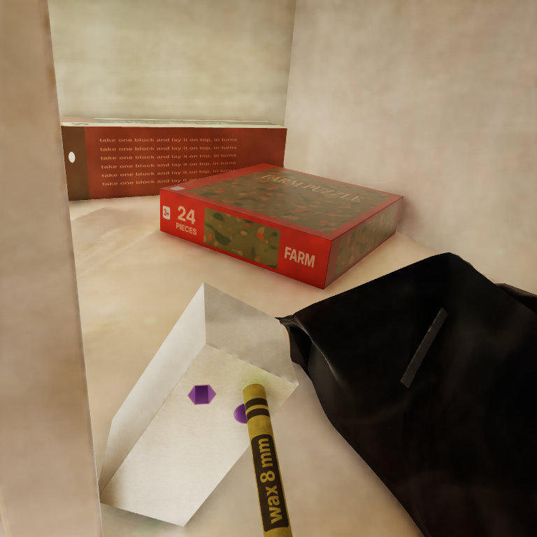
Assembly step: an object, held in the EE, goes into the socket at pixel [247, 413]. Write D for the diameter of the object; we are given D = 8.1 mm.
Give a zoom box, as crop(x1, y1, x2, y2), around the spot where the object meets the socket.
crop(160, 300, 330, 470)
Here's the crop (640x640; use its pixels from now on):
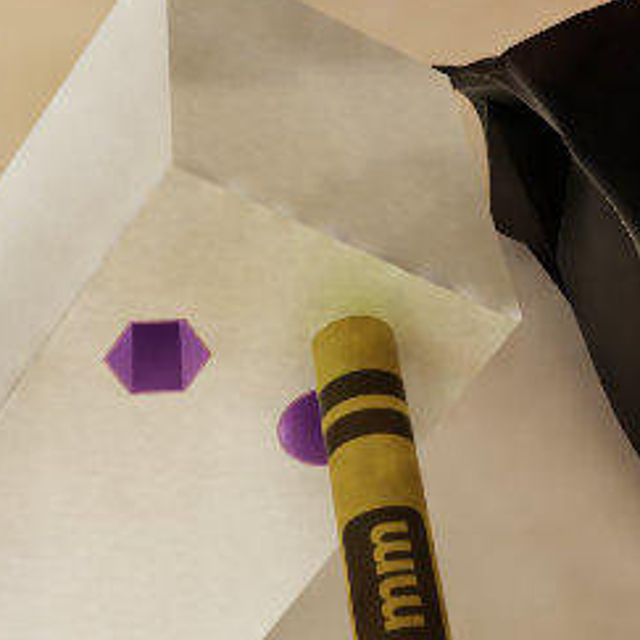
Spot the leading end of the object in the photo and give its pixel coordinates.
(352, 338)
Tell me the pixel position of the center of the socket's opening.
(329, 426)
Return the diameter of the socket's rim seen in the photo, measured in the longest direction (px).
97
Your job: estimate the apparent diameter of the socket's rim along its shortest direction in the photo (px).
73
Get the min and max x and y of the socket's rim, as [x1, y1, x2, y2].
[281, 389, 377, 463]
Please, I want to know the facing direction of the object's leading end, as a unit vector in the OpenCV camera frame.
[-0.17, -0.65, 0.74]
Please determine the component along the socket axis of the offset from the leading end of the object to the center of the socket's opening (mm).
4
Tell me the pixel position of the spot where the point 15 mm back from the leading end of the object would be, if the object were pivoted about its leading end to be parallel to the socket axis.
(371, 452)
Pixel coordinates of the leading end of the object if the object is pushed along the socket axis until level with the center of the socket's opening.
(347, 311)
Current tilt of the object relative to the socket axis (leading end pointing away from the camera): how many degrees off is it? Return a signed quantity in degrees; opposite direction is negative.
-15
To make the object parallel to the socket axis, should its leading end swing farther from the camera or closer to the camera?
farther
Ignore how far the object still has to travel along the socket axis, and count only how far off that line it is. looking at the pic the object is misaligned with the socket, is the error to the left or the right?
to the right
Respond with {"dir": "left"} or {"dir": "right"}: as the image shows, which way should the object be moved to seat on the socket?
{"dir": "left"}
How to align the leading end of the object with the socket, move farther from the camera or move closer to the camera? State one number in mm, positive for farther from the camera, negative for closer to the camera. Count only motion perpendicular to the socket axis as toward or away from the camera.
14
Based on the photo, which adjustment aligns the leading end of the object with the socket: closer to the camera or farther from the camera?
farther
